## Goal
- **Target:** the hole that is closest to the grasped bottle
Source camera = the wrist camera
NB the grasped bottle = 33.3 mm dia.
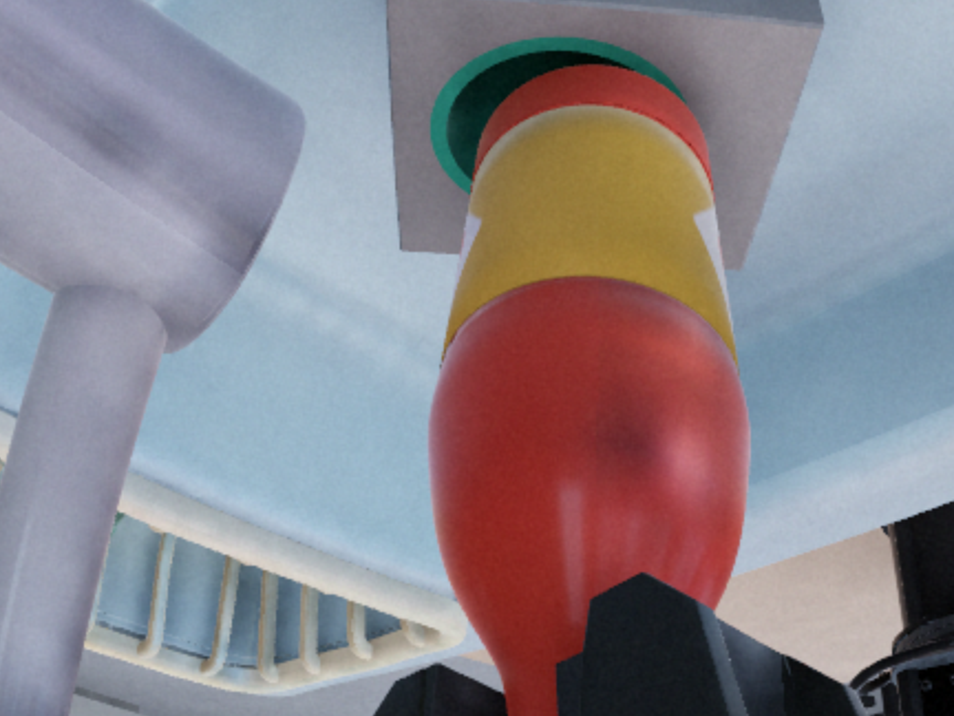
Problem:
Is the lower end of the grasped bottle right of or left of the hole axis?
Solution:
Right
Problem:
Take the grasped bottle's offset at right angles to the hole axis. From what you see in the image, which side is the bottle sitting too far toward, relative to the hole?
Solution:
The right
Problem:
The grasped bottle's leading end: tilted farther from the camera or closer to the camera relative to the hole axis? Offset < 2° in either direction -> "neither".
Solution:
Farther
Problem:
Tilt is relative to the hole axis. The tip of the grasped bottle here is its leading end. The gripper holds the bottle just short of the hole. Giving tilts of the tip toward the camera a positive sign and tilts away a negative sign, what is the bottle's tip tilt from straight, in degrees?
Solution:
-15.5°
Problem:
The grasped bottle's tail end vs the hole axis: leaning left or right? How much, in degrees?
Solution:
0.8° left
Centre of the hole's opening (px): (560, 137)
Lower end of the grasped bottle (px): (592, 163)
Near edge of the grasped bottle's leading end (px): (596, 60)
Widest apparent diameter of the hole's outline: 229 px
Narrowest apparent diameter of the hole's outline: 161 px
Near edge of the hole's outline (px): (561, 50)
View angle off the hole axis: 45.6°
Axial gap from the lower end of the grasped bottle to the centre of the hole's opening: 5.5 mm
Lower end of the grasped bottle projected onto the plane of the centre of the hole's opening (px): (593, 136)
